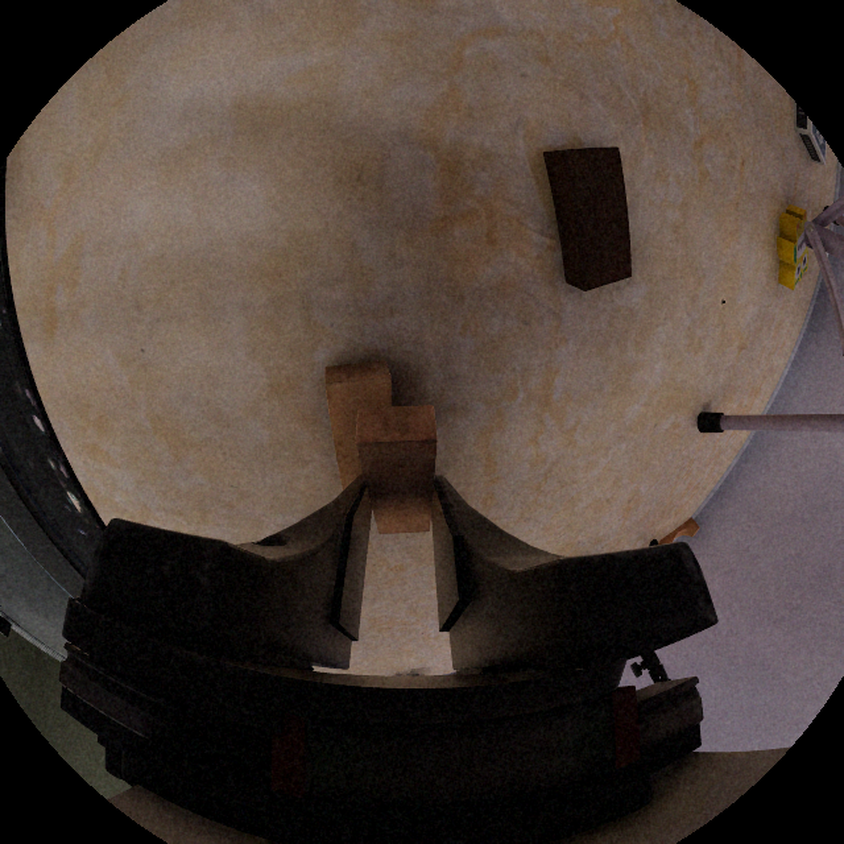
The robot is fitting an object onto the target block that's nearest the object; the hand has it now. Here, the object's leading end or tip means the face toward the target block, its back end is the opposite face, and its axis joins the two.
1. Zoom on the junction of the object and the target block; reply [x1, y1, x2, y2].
[230, 270, 520, 560]
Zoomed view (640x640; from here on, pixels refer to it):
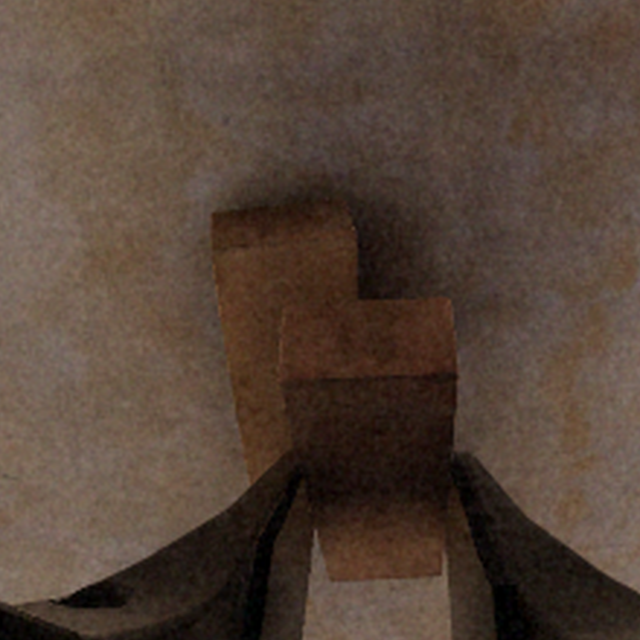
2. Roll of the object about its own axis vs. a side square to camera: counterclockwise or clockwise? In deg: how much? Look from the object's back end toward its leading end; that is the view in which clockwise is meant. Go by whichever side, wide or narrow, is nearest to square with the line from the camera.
counterclockwise, 1 degree
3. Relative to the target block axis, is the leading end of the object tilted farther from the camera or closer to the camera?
closer
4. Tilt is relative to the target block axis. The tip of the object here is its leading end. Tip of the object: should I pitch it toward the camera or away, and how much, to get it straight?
Away, 12°
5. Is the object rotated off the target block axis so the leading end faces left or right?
right
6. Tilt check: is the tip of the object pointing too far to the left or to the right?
right
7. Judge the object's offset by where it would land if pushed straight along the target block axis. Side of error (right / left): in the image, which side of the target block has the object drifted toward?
Right
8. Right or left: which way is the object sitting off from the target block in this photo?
right
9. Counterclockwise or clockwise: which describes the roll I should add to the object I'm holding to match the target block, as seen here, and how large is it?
Clockwise, 3°.
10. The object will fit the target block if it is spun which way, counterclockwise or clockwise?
clockwise
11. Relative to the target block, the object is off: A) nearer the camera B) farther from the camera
B
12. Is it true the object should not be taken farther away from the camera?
Yes
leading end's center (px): (376, 435)
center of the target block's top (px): (299, 410)
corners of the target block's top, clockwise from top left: (207, 249), (359, 232), (367, 522), (258, 539)
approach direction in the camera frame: [-0.25, -0.58, 0.78]
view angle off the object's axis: 57 degrees
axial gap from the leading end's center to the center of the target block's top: 1.04 cm
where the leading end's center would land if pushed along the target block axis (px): (365, 400)
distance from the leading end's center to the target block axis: 1.35 cm
